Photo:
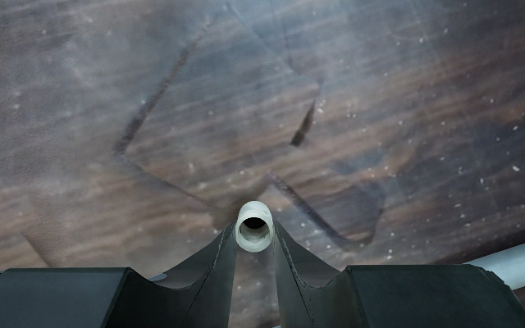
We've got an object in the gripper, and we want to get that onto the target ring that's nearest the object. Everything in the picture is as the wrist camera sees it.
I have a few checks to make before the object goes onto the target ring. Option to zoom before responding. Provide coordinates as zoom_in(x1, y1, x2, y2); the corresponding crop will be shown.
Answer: zoom_in(190, 170, 290, 270)
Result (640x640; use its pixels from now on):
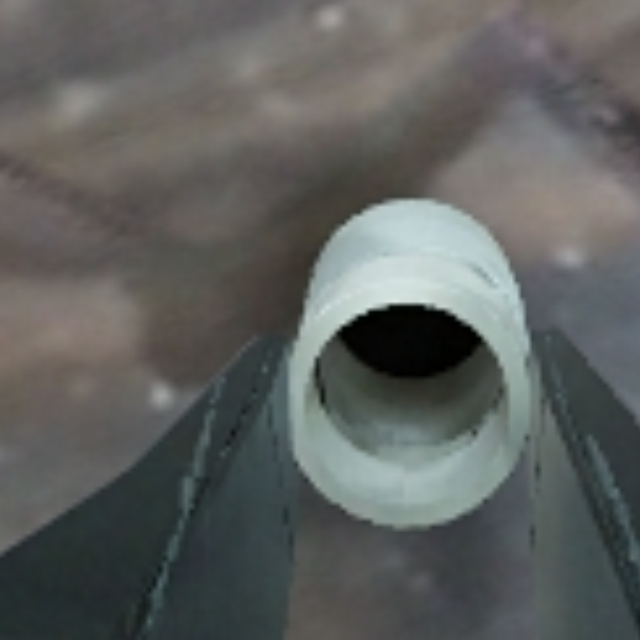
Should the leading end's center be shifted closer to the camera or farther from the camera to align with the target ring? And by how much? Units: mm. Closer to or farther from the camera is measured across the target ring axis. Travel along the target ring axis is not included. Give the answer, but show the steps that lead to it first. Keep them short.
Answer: Leading end at (410, 369), target ring at (412, 358)
Gap along the axis ≈ 2.0 mm
Pushed straight on, it lands at (410, 361)
Its miss has a component of 3.0 px farther from the camera
Scale that way ≈ 10.59 px/mm
Offset = 3.0 / 10.59 = 0.3 mm
Answer: 0.3 mm closer
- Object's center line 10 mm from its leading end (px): (407, 403)
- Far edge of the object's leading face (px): (406, 486)
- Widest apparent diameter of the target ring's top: 233 px
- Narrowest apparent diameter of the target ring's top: 221 px
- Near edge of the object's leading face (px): (414, 252)
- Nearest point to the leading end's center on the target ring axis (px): (412, 366)
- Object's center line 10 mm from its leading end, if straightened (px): (408, 412)
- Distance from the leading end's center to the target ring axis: 0.3 mm
